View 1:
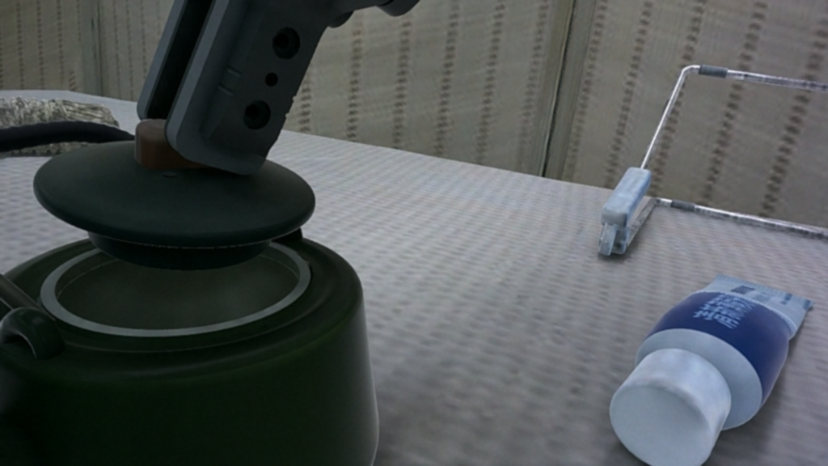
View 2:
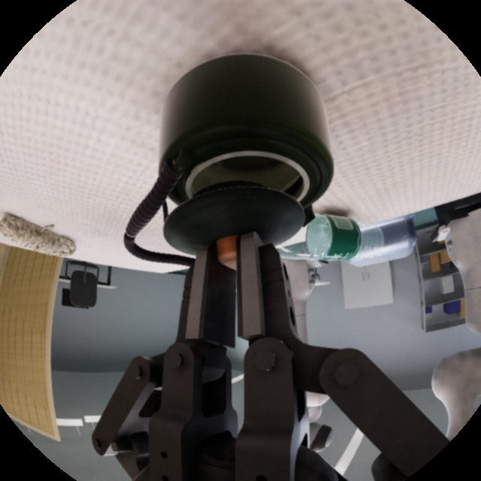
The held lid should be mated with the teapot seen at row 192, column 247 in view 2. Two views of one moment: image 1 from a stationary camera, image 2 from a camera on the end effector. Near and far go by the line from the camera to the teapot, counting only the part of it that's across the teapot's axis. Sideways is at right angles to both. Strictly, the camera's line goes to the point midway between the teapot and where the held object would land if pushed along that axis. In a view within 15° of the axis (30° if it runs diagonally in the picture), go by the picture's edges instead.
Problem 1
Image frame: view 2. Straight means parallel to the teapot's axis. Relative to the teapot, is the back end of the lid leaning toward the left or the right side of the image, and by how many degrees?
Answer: Toward the right side, 6 degrees
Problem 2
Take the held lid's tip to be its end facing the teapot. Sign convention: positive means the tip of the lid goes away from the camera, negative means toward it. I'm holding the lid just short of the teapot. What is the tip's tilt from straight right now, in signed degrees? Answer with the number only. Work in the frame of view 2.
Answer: 5
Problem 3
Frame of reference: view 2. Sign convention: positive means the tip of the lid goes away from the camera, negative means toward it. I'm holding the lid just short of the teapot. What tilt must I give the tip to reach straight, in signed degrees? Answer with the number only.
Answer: -5
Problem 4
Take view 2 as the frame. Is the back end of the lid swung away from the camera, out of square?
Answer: No
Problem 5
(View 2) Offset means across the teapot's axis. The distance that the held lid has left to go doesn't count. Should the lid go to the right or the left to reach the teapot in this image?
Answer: The right
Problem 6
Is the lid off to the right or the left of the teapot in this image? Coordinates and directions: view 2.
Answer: The left
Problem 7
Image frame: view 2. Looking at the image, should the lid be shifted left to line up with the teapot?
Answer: No
